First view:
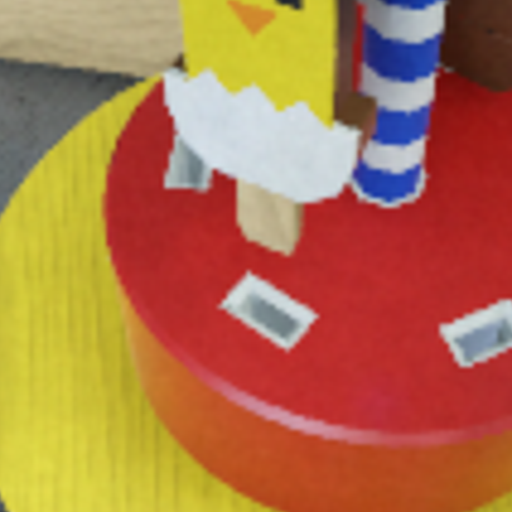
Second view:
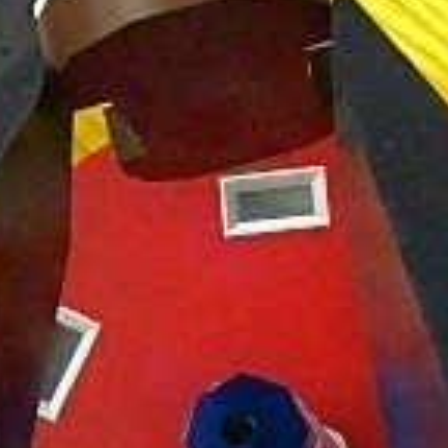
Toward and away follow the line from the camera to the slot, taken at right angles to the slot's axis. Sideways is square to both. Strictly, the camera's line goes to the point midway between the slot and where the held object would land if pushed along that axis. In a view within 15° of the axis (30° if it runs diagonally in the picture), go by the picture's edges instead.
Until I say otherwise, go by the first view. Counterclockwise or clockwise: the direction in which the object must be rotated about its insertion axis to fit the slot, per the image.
clockwise
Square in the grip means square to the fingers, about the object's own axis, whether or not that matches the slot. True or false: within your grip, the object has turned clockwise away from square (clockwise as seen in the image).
False
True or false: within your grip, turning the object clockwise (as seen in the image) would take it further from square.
False
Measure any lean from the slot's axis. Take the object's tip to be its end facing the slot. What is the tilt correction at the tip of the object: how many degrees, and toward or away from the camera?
2° away from the camera
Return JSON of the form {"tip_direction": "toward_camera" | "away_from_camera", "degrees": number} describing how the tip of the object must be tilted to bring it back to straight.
{"tip_direction": "away_from_camera", "degrees": 2}
